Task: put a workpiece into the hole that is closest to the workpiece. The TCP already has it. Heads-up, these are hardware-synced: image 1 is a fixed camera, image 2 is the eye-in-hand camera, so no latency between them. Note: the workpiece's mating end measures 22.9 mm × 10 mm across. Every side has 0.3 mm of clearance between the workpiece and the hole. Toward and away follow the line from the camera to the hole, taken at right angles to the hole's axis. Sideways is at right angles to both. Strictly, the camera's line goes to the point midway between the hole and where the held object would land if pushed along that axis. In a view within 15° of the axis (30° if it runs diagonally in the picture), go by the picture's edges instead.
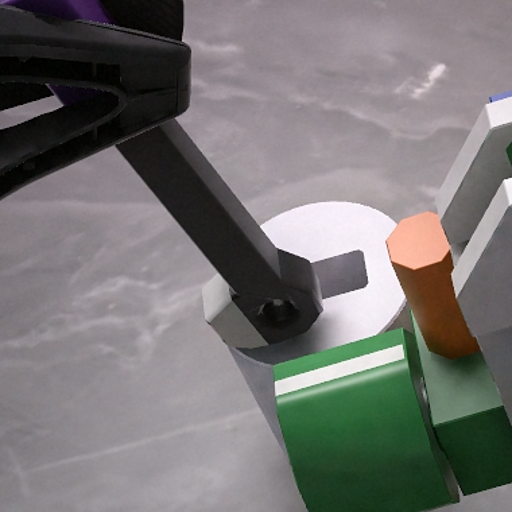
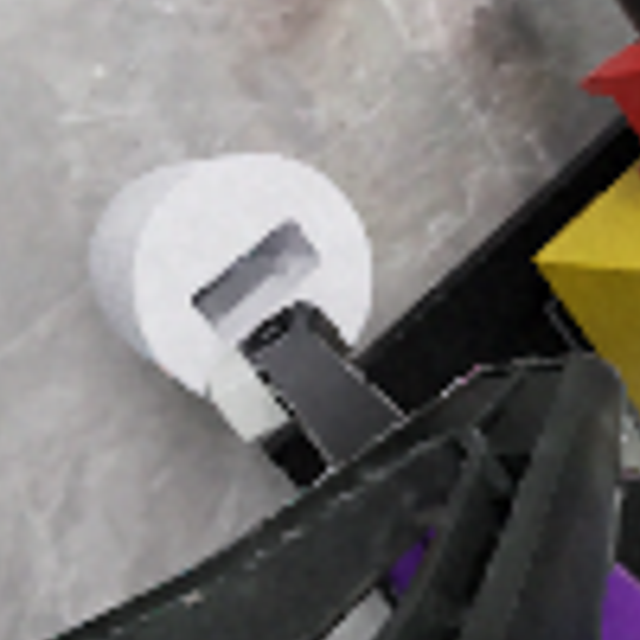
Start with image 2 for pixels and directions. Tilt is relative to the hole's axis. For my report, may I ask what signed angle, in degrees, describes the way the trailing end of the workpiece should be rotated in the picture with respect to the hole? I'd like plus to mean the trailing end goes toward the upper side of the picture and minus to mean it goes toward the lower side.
+8°

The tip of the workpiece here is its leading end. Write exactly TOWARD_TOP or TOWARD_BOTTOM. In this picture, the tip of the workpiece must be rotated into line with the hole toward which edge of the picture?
TOWARD_BOTTOM

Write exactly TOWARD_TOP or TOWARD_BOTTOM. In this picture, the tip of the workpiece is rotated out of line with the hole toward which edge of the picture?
TOWARD_TOP

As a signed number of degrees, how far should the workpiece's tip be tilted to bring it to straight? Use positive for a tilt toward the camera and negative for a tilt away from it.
+5°

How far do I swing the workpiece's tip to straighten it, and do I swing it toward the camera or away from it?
5°, toward the camera

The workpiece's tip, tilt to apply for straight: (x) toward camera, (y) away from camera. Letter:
x

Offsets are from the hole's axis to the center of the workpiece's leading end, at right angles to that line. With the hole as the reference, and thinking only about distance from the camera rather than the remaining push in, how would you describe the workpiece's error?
Further from the camera than the target

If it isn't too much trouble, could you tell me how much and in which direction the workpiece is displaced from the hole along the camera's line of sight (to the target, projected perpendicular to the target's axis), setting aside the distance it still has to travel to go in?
5.3 mm away from the camera

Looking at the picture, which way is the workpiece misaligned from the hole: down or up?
Down
